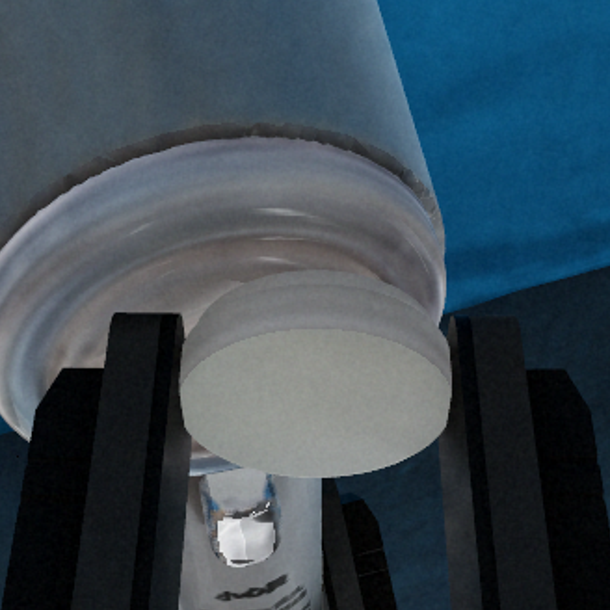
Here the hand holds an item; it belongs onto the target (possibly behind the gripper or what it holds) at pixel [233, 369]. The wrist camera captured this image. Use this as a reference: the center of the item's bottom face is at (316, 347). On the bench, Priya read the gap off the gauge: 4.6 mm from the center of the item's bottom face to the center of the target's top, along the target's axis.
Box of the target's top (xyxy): [61, 256, 395, 464]
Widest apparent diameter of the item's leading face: 247 px
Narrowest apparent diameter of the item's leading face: 143 px
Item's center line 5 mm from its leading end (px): (316, 384)
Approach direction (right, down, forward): [-0.29, -0.76, 0.58]
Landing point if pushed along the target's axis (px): (306, 315)
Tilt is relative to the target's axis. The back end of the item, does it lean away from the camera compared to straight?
No
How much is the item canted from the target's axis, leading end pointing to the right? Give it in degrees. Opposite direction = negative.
14.6
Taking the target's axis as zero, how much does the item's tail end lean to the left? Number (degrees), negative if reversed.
14.6
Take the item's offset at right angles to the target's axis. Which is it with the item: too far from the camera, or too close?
Too close to the camera, 6.4 mm.
